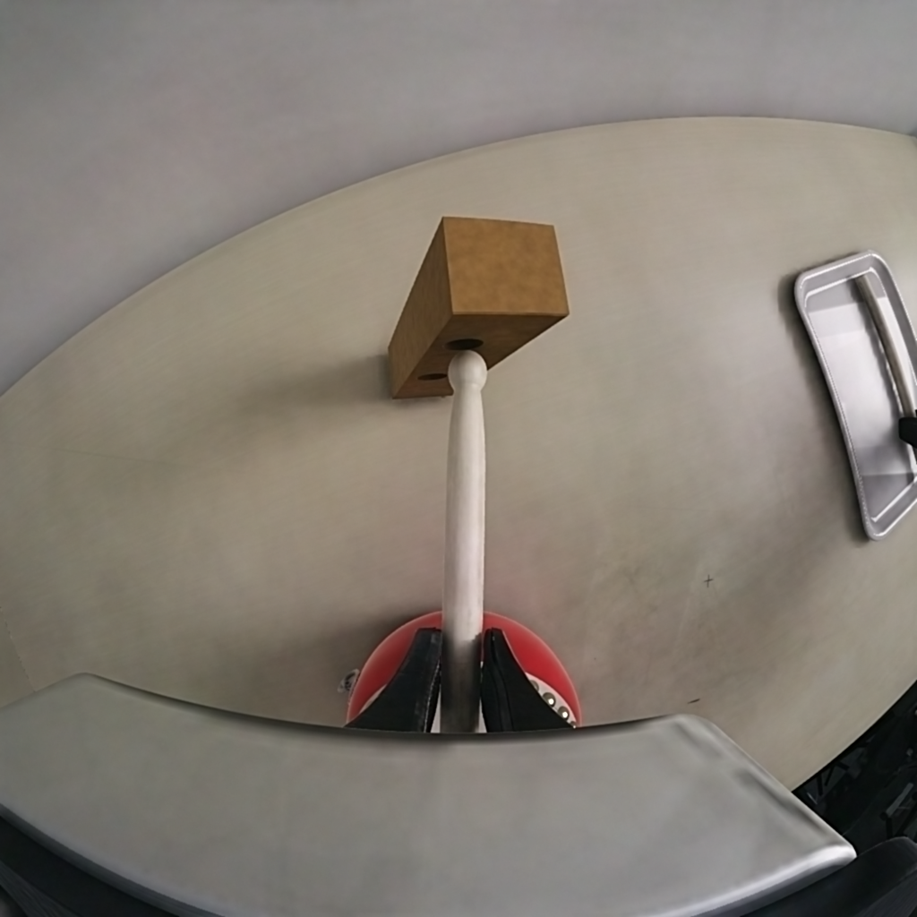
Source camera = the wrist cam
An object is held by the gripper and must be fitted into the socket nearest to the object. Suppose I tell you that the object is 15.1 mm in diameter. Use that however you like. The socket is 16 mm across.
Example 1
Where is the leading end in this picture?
(467, 351)

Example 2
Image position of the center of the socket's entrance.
(463, 344)

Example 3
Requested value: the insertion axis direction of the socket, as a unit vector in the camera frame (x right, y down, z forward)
[-0.10, -0.99, 0.01]

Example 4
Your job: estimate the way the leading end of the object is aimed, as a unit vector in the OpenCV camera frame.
[0.03, -0.97, 0.24]

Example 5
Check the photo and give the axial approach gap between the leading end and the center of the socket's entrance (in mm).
1.8 mm

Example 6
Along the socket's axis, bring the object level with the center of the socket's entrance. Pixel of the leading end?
(467, 347)

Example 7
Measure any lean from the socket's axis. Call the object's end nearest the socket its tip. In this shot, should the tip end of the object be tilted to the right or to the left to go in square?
It should be tilted to the left.

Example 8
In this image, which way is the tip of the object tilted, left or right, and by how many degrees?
Right, 6 degrees

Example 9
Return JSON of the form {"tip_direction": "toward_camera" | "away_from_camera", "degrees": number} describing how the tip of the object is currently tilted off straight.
{"tip_direction": "away_from_camera", "degrees": 14}

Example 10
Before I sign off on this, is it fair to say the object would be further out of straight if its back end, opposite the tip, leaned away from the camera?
No

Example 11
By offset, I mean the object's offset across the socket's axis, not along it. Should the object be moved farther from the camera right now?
No

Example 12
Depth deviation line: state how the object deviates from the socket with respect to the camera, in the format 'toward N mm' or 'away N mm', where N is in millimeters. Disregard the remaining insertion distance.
away 5.1 mm
